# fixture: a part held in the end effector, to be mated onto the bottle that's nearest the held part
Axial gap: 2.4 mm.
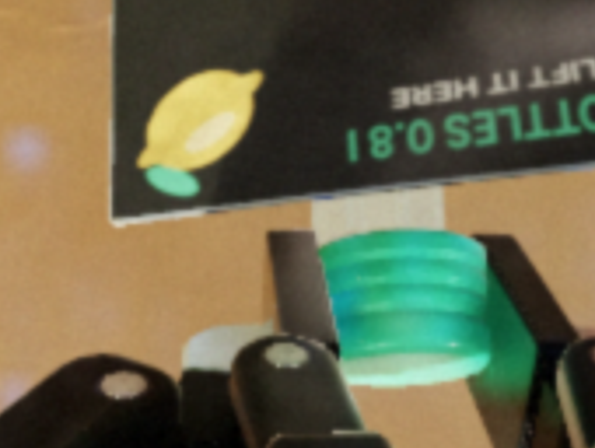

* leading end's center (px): (397, 255)
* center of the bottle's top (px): (380, 246)
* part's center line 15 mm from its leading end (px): (402, 357)
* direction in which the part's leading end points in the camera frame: [0.02, -0.95, 0.31]
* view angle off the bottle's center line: 73°
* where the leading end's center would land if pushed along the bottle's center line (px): (397, 239)
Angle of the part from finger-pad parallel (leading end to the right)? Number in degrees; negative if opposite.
-1
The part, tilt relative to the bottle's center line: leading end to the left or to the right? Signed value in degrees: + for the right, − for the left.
0
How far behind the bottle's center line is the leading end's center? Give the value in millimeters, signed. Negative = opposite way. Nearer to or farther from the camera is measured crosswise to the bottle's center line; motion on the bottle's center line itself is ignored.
-3.0
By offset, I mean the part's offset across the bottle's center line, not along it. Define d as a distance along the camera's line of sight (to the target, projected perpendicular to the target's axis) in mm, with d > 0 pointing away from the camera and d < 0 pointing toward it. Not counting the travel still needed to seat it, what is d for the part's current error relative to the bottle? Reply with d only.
-3.0
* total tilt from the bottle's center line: 0°
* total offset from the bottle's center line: 3.9 mm
